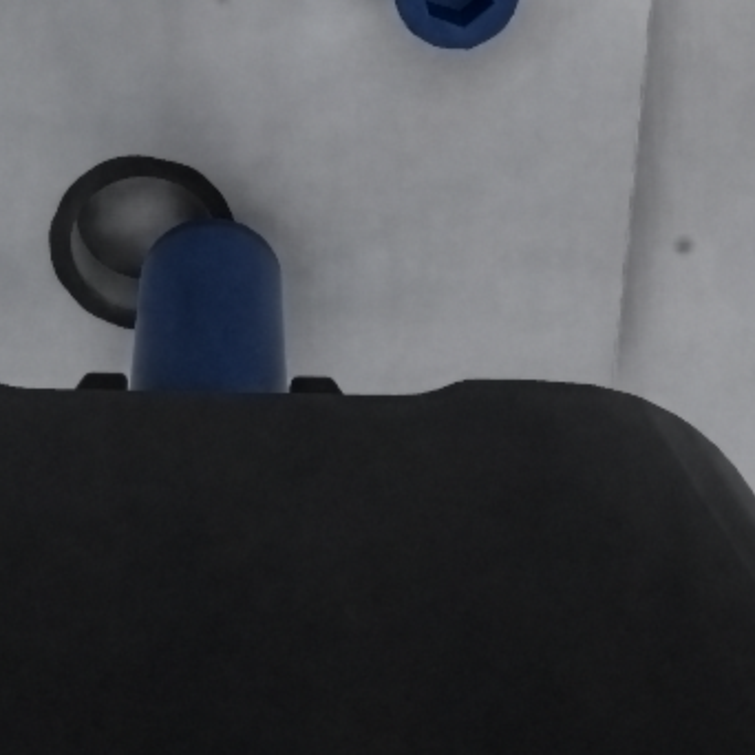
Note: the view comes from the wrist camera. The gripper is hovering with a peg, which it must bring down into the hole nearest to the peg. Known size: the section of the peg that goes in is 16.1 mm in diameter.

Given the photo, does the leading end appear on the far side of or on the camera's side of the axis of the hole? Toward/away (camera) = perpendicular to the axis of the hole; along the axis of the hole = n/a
far side

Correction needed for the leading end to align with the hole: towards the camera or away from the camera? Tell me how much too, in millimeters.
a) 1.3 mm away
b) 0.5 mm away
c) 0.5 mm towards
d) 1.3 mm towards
d

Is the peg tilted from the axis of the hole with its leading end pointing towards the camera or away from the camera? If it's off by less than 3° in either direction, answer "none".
none

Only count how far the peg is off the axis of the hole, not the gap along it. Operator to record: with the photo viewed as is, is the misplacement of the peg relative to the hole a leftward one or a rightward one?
Rightward

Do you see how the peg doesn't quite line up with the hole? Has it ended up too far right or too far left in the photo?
It's ended up too far right.

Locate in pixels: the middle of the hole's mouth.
(144, 244)

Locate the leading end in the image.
(211, 279)

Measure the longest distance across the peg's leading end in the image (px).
142 px

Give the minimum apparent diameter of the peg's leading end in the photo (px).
126 px

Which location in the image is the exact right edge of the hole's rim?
(219, 248)

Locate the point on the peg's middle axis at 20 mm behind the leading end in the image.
(208, 371)

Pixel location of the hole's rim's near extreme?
(148, 176)

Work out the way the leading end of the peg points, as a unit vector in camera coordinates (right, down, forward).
[-0.02, -0.30, 0.95]

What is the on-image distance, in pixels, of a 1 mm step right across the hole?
8.7

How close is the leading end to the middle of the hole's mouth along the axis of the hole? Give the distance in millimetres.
5.3 mm

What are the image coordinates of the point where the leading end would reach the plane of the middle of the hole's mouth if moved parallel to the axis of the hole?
(211, 258)

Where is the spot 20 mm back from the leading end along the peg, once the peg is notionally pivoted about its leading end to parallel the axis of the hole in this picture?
(209, 369)
